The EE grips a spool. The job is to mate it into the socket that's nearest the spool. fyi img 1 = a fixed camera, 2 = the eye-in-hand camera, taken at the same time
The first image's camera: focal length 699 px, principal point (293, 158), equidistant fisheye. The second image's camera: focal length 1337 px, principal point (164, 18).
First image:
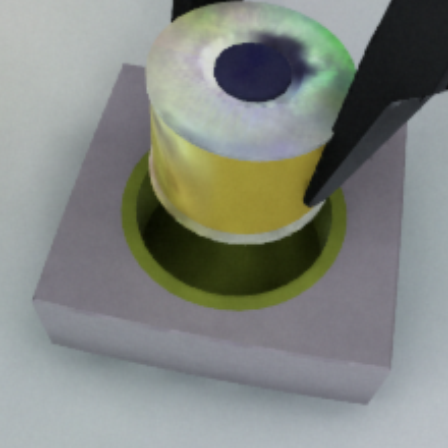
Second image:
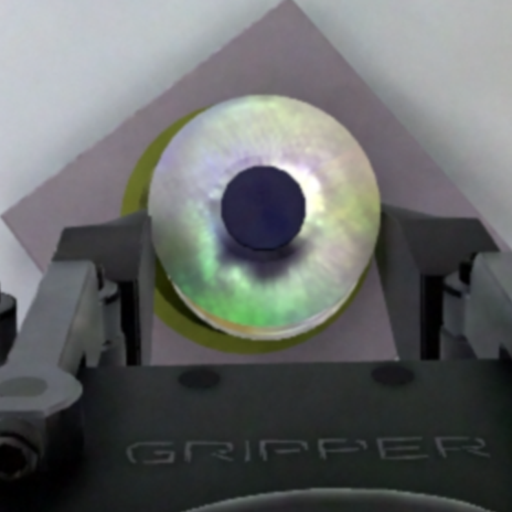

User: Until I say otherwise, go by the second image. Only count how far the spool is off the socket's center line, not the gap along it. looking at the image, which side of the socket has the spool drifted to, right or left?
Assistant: right
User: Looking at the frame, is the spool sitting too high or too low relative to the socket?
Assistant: Too low
